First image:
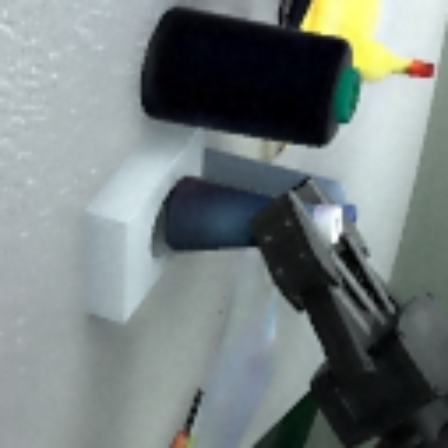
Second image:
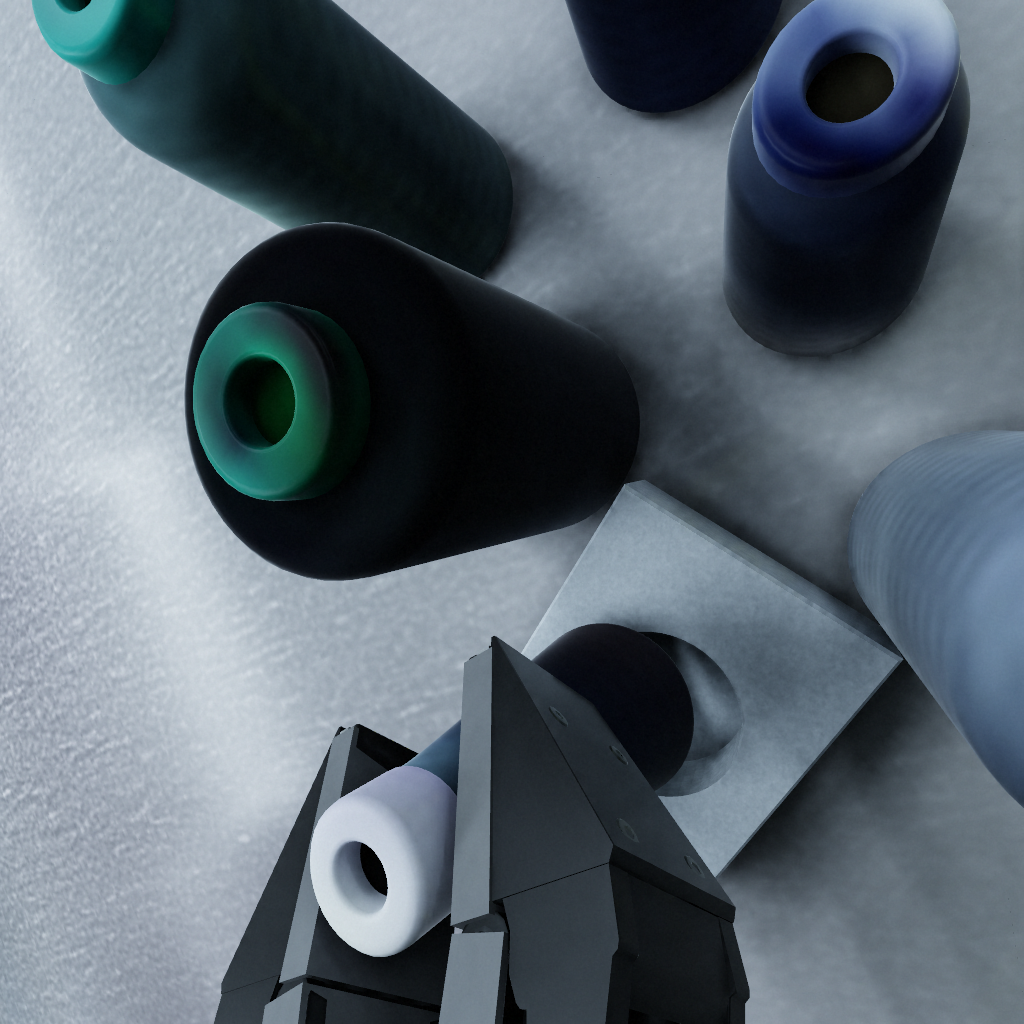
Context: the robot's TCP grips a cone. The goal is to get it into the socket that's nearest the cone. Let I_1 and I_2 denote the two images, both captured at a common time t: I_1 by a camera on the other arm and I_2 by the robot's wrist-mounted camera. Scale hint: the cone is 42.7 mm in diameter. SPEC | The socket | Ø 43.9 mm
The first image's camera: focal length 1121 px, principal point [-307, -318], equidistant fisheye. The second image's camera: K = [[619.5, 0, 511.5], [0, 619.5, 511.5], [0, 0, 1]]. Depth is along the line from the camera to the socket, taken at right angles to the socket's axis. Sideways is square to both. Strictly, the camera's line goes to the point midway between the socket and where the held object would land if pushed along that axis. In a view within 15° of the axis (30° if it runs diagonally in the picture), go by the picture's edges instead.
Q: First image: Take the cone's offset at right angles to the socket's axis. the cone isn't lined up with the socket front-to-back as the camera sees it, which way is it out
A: forward, toward the camera
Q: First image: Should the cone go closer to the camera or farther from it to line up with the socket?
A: Farther
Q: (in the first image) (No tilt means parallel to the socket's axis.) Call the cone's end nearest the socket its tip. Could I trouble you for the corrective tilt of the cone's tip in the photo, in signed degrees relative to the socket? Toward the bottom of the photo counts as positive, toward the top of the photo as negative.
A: -8°
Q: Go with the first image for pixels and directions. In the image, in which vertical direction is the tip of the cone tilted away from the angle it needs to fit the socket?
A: Down
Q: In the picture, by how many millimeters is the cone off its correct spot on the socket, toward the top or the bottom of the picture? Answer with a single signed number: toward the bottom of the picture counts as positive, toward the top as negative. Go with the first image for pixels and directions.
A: -5.9 mm
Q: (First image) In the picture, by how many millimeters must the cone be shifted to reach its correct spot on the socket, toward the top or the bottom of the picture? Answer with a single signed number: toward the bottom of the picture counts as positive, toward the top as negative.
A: +5.9 mm
